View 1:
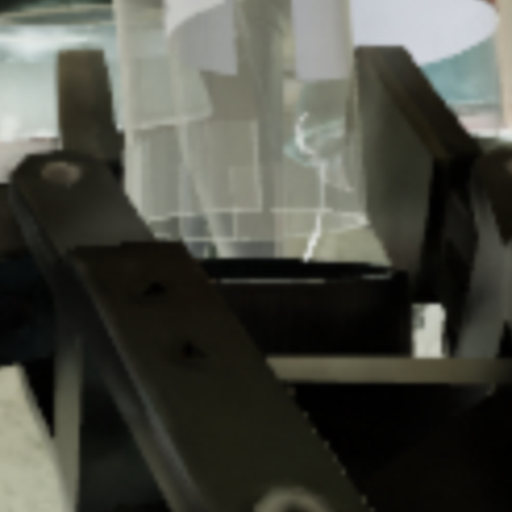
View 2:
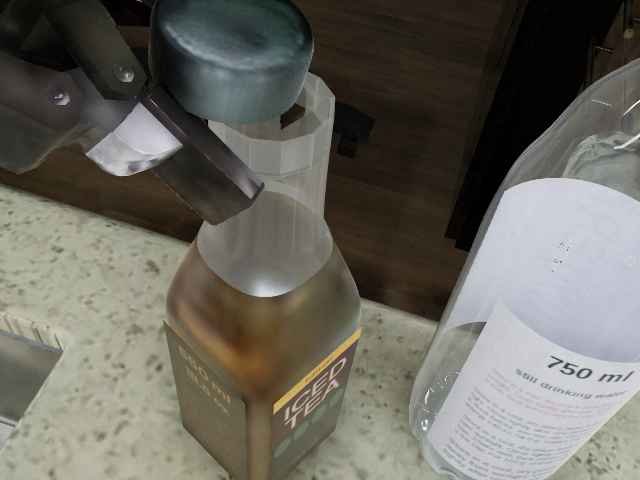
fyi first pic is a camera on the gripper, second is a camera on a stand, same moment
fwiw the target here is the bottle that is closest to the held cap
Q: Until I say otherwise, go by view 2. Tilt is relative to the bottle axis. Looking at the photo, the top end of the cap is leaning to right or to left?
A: right
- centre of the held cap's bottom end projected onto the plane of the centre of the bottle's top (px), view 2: (227, 91)
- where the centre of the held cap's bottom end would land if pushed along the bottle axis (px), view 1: (248, 213)
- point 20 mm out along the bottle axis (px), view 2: (274, 38)
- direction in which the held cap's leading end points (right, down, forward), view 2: [-0.25, 0.55, 0.79]
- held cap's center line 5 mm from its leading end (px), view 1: (252, 304)
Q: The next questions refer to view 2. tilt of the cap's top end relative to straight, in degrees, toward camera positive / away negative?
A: +5°
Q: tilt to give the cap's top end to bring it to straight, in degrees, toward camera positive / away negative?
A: -5°
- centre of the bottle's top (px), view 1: (245, 225)
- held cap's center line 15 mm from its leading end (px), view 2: (235, 23)
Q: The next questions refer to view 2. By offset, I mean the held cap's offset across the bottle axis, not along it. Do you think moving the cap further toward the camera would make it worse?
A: No
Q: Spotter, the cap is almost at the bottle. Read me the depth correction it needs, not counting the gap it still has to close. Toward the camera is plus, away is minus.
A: +3.8 mm
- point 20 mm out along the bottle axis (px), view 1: (254, 364)
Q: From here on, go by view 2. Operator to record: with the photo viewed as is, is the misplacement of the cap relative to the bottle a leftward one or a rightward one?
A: Leftward
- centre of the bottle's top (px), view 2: (272, 101)
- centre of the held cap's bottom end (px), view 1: (252, 266)
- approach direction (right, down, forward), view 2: [-0.09, 0.63, 0.77]
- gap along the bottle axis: 7.3 mm
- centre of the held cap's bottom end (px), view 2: (226, 69)
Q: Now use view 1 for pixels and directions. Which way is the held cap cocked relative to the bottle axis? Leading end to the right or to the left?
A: right
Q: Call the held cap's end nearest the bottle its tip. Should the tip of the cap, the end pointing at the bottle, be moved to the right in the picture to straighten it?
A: No
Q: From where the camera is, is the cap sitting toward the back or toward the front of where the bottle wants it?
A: front
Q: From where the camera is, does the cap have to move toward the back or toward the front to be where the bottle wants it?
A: back
